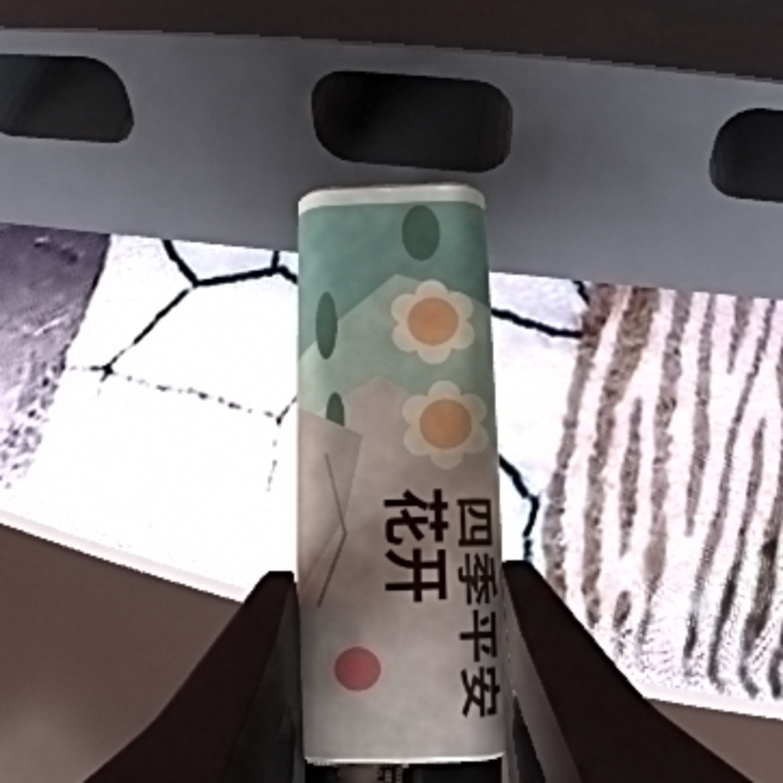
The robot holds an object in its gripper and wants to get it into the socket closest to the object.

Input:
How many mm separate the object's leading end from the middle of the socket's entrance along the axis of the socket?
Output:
18.4 mm
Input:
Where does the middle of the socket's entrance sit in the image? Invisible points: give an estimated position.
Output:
[411, 122]
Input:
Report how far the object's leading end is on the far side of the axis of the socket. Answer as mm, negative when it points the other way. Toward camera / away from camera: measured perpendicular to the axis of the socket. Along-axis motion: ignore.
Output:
-2.6
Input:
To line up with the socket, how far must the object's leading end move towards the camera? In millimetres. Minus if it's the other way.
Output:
-2.6
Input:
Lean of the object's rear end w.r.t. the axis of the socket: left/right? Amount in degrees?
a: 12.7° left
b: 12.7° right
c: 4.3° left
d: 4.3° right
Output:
b
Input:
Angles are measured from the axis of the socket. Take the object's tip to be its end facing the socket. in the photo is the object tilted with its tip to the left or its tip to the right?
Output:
left
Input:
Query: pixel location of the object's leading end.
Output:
[391, 201]
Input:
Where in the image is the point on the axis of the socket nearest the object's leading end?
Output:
[391, 216]
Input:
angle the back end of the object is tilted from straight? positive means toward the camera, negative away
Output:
-19.3°
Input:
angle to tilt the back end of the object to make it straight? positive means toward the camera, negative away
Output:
+19.3°
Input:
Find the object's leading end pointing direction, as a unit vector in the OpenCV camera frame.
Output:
[-0.02, -0.93, 0.36]
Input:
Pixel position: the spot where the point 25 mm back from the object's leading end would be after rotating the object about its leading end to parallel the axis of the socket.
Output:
[356, 362]
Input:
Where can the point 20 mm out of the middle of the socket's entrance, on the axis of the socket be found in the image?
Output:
[389, 225]
